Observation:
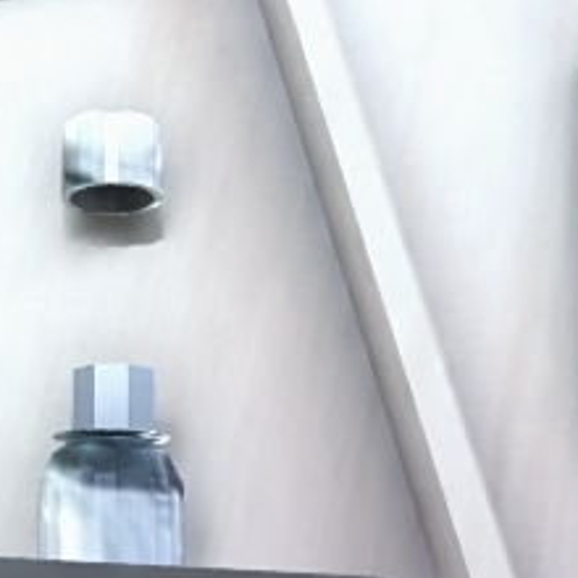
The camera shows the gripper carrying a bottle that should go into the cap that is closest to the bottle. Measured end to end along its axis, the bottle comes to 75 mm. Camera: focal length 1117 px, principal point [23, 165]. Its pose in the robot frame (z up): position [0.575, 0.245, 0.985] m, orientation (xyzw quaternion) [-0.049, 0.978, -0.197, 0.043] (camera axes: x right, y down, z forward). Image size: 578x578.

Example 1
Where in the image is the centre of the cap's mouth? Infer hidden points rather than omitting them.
[112, 199]
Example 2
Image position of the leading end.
[113, 372]
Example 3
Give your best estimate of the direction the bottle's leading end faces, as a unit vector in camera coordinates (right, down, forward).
[0.02, -0.92, 0.38]
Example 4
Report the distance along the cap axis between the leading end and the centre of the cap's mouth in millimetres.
32 mm
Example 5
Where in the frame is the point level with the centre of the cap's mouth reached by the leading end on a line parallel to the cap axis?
[112, 180]
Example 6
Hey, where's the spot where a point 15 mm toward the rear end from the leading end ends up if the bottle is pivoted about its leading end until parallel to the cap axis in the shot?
[114, 472]
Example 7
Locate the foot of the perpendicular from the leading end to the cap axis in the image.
[113, 383]
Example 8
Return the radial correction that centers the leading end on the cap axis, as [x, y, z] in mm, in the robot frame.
[0.0, -0.3, -9.0]
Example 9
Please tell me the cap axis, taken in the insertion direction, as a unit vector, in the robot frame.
[0.09, -1.00, 0.03]
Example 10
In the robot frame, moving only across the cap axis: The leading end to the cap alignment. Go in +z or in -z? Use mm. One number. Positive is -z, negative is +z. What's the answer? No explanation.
+9
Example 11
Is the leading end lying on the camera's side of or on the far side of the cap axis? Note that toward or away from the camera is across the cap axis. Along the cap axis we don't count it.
Camera's side
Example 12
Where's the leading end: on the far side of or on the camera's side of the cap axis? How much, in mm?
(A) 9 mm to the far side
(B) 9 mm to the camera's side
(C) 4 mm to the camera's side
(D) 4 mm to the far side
B
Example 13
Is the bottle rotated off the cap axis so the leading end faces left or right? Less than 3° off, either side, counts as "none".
none
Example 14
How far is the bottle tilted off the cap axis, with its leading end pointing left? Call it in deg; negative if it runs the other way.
0
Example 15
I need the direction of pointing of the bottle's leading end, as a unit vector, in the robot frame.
[0.09, -1.00, 0.01]
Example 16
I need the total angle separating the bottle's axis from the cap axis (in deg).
1
